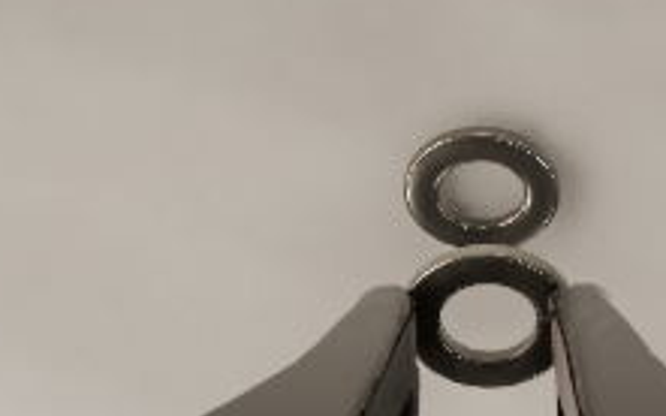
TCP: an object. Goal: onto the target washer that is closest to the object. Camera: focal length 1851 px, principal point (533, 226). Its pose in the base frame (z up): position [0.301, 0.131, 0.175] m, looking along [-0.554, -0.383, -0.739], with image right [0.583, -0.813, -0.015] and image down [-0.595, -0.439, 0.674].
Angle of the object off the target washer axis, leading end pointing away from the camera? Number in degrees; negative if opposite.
+6

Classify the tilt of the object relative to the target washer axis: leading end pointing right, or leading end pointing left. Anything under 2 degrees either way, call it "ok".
ok

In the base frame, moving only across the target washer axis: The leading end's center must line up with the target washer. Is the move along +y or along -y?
-y

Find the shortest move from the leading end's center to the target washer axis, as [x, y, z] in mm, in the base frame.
[-6.1, -2.1, 0.0]

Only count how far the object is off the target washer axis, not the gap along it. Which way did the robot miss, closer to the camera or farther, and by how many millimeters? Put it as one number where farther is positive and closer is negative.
-6 mm

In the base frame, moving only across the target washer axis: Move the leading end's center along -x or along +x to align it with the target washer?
-x
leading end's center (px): (489, 313)
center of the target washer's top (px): (481, 196)
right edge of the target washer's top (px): (561, 200)
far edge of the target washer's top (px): (479, 254)
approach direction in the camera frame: [0.02, -0.67, 0.74]
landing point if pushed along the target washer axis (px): (496, 158)
